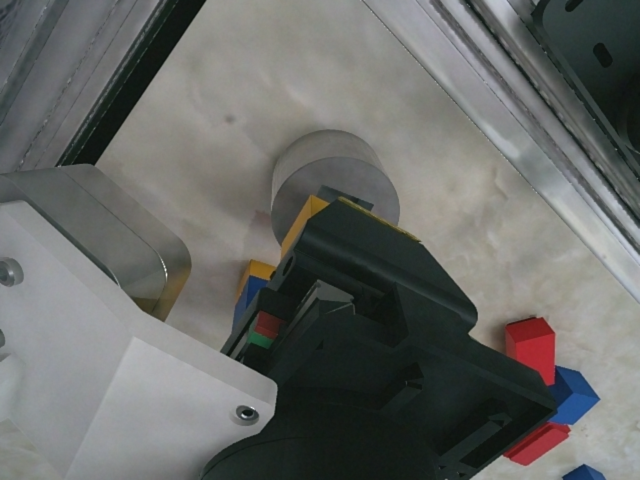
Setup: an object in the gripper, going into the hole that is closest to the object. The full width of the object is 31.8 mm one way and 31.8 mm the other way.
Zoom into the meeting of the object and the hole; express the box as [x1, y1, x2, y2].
[240, 120, 440, 320]
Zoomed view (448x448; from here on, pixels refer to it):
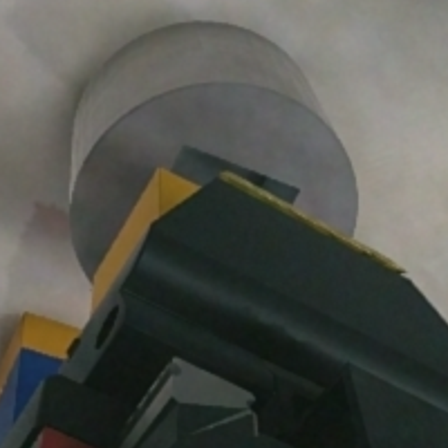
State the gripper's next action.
Tilt the object's back end 3° to the right, pivoting on its leading end. Turn it 4° anticlockwise, as seen from its back end. Move the object 7.8 mm to the right and 7.7 mm further from the camera. Then guide it straight in.
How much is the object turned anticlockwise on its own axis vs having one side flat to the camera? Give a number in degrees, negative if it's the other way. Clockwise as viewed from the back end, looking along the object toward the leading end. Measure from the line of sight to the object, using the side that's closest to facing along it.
-32
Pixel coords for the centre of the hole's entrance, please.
(215, 221)
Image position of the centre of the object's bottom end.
(187, 252)
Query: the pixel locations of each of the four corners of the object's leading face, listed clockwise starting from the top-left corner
(159, 166), (285, 227), (213, 330), (93, 277)
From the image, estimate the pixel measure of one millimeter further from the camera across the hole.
3.5
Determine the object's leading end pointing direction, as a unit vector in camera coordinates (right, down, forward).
[-0.02, -0.53, 0.85]
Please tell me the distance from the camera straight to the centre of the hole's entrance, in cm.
24.0 cm
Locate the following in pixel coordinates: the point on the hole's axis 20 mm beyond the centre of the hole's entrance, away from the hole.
(224, 262)
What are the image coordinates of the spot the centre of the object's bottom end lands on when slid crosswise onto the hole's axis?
(227, 274)
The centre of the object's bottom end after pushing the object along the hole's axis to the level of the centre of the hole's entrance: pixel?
(179, 200)
